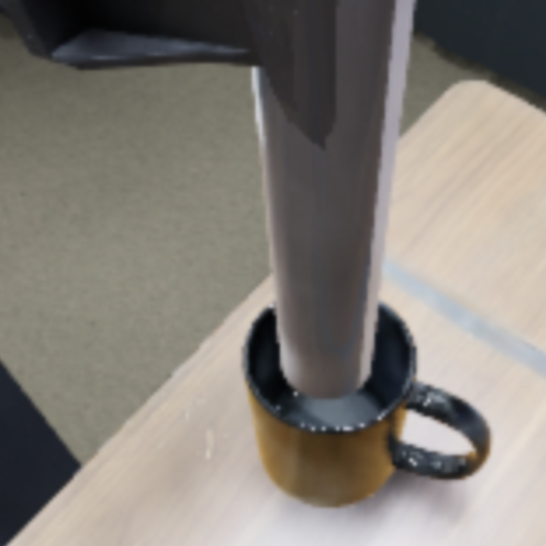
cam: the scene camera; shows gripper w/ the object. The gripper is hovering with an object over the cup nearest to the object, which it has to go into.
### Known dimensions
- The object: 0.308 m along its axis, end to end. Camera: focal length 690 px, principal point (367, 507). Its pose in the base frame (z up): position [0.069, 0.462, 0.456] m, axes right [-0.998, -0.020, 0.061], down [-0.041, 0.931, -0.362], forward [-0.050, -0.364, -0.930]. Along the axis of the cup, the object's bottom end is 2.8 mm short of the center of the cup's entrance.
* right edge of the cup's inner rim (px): (411, 357)
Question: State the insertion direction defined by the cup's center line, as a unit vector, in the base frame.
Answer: [0.00, 0.00, -1.00]
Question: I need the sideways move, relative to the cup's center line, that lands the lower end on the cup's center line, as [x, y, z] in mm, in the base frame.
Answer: [-1.8, -6.6, 0.0]
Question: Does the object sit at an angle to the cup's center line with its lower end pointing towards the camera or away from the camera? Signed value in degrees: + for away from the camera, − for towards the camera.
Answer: 0
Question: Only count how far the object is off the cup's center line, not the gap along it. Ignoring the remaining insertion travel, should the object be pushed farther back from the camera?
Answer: Yes.
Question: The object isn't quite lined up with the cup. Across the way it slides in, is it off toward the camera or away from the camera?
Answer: toward
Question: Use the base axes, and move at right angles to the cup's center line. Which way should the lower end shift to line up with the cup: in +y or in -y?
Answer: -y
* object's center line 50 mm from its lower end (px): (327, 299)
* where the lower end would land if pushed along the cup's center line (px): (326, 365)
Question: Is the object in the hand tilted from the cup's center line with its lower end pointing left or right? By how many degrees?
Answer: 0°
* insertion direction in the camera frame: [-0.06, 0.36, 0.93]
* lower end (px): (326, 362)
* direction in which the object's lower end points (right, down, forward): [-0.06, 0.36, 0.93]
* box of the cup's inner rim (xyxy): [248, 288, 410, 426]
